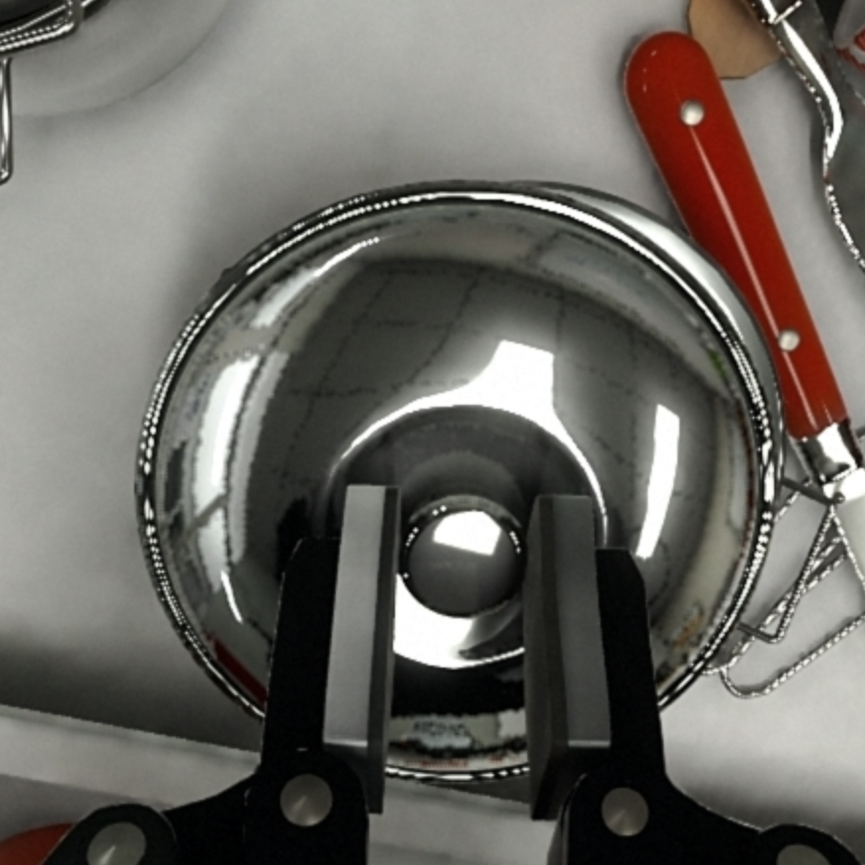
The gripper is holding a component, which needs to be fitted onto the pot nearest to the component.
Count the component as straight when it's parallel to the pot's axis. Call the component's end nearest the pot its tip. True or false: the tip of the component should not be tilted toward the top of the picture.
True
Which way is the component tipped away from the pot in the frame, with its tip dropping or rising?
rising
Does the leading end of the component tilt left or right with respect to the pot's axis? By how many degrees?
2.0° right
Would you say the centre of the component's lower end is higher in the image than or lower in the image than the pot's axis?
Lower
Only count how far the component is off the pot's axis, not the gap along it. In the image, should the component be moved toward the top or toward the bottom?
Top
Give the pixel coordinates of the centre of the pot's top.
[524, 462]
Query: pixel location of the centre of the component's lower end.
[458, 511]
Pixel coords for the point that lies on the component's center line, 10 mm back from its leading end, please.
[460, 537]
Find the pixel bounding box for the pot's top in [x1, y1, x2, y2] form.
[253, 182, 789, 712]
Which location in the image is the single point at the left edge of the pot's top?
[251, 465]
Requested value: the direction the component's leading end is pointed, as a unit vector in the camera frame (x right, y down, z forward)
[-0.03, -0.38, 0.92]
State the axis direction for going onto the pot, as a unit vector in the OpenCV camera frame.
[-0.07, -0.23, 0.97]
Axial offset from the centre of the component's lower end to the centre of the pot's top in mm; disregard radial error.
Unclear when looking along the axis: about 21 to 42 mm. A side view would help.
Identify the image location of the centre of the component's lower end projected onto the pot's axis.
[558, 505]
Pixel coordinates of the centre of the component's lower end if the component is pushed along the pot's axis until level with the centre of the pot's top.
[443, 467]
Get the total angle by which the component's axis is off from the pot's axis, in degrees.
9.3
